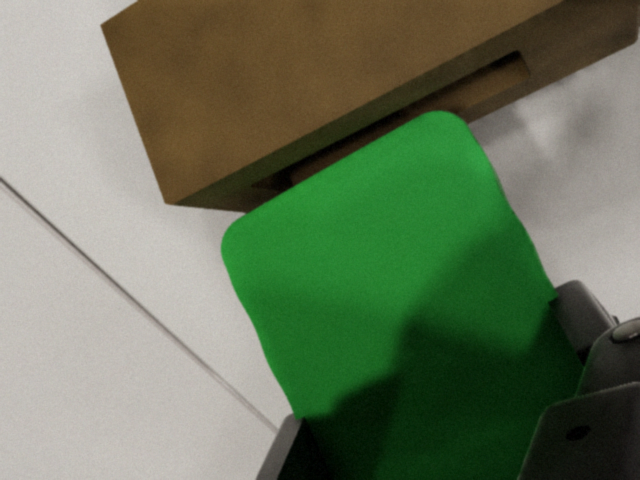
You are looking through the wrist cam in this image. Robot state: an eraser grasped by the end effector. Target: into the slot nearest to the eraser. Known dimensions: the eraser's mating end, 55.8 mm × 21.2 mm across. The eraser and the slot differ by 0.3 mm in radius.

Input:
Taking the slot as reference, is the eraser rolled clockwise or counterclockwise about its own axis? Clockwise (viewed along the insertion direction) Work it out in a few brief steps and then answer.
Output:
Across its leading end, its midline runs from (240, 229) to (444, 114)
Matched to the slot, that would run from (244, 230) to (442, 112)
So it's rolled about 5° clockwise
So: Clockwise
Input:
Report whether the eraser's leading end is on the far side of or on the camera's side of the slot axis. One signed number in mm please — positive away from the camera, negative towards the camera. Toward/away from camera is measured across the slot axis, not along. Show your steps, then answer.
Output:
Leading end at (338, 174), slot at (391, 130)
Gap along the axis ≈ 2.6 mm
Pushed straight in, it lands at (333, 162)
Its miss has a component of 6.9 px away from the camera
Scale that way ≈ 1.23 px/mm
Offset = 6.9 / 1.23 = 5.6 mm
So: 5.6
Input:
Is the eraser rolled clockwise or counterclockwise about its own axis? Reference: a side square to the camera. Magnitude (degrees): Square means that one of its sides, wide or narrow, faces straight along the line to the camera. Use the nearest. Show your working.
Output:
Across its leading end, its midline runs from (240, 229) to (444, 114)
Square to the camera, that would run from (233, 227) to (445, 119)
So it's rolled about 10° counterclockwise
So: Counterclockwise, 10°
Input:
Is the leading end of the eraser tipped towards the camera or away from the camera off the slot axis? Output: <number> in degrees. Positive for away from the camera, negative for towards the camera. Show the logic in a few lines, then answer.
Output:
If it were straight, the eraser would be seen about 77° from end-on
It's seen about 76° from end-on
Its tail end leans 77 - 76 = 1° towards the camera, so its leading end points away from the camera
So: 1
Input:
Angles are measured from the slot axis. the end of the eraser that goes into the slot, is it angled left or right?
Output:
left
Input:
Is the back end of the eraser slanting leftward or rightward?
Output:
It slants rightward.
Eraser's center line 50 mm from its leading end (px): (450, 397)
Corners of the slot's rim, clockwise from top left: (248, 186), (519, 48), (532, 76), (293, 193)
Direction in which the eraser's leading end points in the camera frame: [-0.43, -0.88, 0.18]
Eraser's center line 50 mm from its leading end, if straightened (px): (432, 404)
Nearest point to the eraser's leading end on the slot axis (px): (396, 142)
